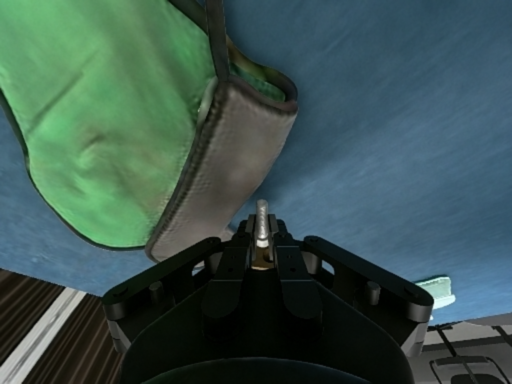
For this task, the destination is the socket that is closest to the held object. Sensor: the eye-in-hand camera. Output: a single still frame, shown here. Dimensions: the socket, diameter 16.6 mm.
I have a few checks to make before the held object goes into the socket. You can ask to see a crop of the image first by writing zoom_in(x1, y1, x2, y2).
zoom_in(220, 170, 320, 270)
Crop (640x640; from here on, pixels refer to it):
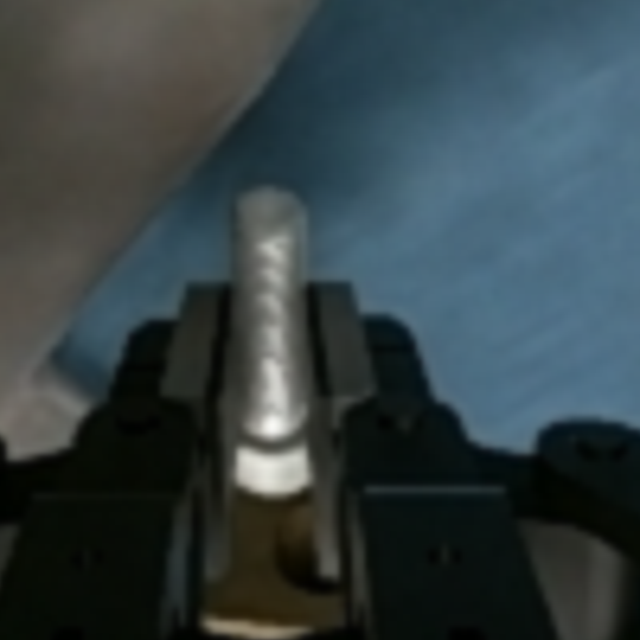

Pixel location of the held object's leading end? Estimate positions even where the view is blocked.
[272, 454]

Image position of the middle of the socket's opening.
[323, 546]

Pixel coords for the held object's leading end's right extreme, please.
[323, 448]

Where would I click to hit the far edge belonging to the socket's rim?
[313, 502]

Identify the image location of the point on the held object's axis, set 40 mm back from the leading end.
[268, 262]

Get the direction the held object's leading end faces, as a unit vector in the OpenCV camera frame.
[0.04, 0.80, 0.60]

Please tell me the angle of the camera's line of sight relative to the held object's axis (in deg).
38°

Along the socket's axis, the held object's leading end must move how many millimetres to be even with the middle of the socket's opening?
22.1 mm

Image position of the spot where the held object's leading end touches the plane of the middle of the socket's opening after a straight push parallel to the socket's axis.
[290, 535]

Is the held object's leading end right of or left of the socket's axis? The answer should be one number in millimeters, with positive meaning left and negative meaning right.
+4.9

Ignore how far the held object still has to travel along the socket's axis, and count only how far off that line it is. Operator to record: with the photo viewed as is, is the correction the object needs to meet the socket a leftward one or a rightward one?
Rightward

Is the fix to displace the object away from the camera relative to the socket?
No

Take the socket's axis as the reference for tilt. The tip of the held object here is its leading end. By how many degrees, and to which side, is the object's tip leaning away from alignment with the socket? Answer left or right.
7 degrees, left
